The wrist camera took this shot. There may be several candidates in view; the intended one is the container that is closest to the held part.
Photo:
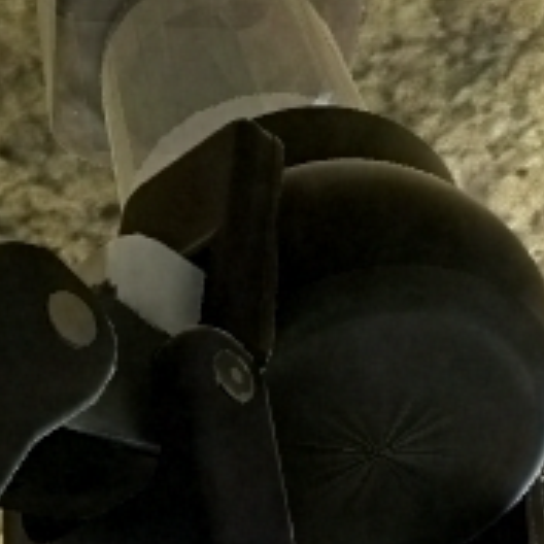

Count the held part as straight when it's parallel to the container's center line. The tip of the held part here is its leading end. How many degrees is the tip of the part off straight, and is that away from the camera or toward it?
6°, away from the camera
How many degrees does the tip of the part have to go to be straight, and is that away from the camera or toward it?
6°, toward the camera
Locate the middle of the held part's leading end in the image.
[306, 259]
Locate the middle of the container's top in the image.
[263, 214]
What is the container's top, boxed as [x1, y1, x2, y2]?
[123, 90, 396, 322]
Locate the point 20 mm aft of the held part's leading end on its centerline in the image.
[336, 338]
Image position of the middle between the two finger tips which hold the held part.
[339, 277]
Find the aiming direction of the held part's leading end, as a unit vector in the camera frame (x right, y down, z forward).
[-0.21, -0.56, 0.80]
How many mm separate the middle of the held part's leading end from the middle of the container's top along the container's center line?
14.0 mm
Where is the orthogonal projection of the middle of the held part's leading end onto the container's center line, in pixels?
[281, 270]
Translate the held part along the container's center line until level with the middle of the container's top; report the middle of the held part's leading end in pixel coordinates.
[286, 203]
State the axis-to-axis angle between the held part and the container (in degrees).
6
